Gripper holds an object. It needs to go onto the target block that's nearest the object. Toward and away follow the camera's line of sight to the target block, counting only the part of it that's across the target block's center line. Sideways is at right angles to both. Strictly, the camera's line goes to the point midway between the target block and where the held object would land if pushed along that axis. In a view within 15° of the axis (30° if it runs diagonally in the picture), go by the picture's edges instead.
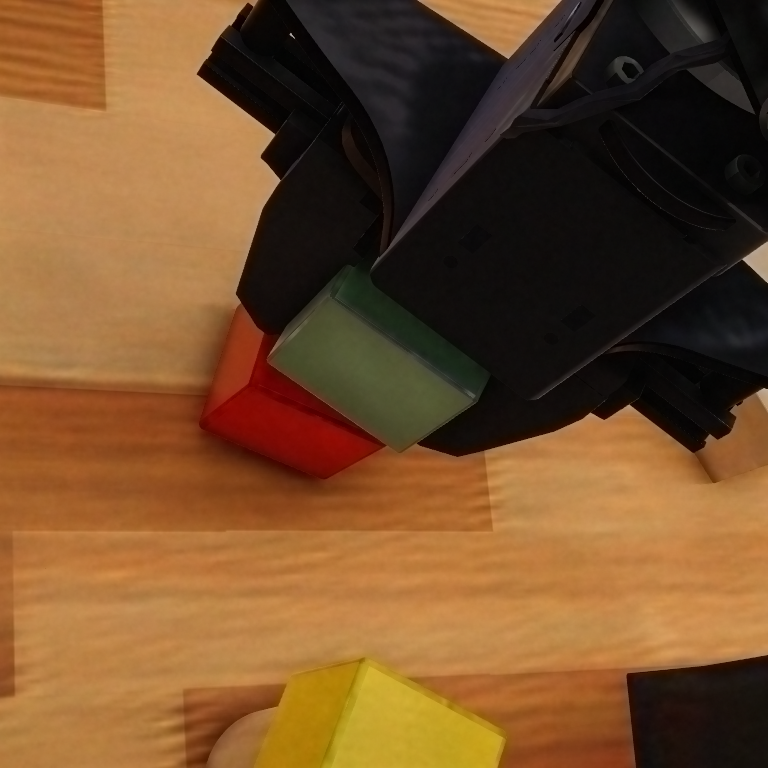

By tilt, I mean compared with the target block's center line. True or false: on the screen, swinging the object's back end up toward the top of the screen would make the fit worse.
True
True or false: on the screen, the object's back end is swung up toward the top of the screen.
True
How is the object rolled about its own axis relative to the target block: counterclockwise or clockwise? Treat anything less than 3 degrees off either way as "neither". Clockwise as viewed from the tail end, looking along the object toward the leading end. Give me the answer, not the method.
Clockwise
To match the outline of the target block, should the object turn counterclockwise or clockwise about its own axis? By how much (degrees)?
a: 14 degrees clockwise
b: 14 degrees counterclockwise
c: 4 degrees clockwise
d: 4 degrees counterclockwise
b
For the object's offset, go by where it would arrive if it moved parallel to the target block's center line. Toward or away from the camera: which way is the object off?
Toward the camera
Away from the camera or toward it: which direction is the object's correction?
Away from the camera.
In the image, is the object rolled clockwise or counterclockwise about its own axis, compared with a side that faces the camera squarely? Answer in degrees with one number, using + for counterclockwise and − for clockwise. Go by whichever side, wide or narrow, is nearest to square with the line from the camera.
16
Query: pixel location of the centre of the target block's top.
(340, 350)
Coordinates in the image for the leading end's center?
(367, 347)
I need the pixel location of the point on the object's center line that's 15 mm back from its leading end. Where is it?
(404, 315)
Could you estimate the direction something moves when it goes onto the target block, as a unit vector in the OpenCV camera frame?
[-0.45, 0.28, 0.85]
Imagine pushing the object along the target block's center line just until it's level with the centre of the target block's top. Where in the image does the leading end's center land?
(322, 378)
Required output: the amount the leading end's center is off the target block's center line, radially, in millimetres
7 mm
